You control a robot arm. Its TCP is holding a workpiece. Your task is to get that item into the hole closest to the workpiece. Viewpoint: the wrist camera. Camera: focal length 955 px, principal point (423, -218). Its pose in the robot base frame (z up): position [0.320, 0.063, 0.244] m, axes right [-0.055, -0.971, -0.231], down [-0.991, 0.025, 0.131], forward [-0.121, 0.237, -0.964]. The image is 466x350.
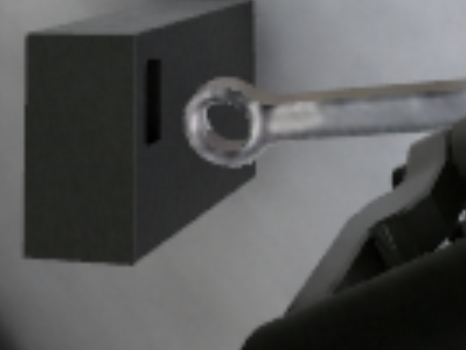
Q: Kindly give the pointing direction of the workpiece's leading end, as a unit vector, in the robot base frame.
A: [-0.11, 0.99, 0.04]
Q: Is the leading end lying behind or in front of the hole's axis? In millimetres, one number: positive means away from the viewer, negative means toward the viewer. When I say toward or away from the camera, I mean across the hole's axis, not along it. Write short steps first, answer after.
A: Leading end at (188, 124), hole at (153, 100)
Gap along the axis ≈ 14.5 mm
Pushed straight in, it lands at (128, 122)
Its miss has a component of 21.6 px toward the viewer
Scale that way ≈ 2.28 px/mm
Offset = 21.6 / 2.28 = 9.5 mm
Final answer: -9.5
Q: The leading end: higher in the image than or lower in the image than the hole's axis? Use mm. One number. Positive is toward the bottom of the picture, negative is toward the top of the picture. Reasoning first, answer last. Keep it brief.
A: Leading end at (188, 124), hole at (153, 100)
Gap along the axis ≈ 14.5 mm
Pushed straight in, it lands at (128, 122)
Its miss has a component of 22.8 px toward the bottom of the picture
Scale that way ≈ 4.7 px/mm
Offset = 22.8 / 4.7 = 4.9 mm
Final answer: 4.9
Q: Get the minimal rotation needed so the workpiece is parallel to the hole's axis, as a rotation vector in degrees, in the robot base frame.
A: [-2, 0, -5]
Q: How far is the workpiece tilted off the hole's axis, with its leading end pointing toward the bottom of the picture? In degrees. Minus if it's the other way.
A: 5
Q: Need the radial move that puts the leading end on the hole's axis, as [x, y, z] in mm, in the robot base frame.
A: [0.1, 0.0, -10.6]
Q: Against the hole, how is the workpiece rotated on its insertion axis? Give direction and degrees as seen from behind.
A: Anticlockwise 18°
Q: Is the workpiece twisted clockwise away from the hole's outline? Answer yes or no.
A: No
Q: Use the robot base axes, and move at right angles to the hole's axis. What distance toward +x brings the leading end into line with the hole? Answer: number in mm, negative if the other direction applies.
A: 0.1
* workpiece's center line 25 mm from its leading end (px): (296, 116)
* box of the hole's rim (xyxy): [145, 55, 160, 147]
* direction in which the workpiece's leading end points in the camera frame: [-0.97, 0.14, 0.21]
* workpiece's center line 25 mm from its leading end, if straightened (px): (296, 128)
